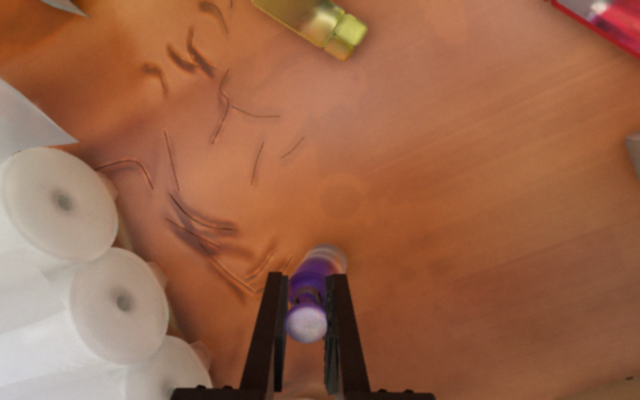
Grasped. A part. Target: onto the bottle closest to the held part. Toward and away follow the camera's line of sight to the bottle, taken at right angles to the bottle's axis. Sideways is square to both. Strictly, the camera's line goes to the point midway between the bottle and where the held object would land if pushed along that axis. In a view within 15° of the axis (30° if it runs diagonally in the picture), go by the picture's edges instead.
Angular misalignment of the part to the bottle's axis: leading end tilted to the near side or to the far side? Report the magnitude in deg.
far side, 6°

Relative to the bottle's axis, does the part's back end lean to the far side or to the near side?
near side

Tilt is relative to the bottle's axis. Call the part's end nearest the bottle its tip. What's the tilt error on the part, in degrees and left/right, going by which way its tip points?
11° left

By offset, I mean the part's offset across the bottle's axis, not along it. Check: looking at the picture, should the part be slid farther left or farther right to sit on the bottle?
Farther left

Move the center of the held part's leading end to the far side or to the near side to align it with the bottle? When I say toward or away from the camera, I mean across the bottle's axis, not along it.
far side

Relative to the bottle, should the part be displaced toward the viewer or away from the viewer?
Away from the viewer

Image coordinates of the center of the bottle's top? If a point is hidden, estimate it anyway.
(306, 302)

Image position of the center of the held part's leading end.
(306, 318)

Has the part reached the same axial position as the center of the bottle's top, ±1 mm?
no

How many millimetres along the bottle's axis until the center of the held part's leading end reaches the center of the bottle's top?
18.6 mm

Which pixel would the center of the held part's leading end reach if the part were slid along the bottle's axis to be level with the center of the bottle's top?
(315, 297)

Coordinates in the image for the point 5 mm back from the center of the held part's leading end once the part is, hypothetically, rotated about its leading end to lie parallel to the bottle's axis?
(303, 324)

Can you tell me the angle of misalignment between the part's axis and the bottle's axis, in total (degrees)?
12°

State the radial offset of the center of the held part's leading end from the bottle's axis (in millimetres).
5.0 mm
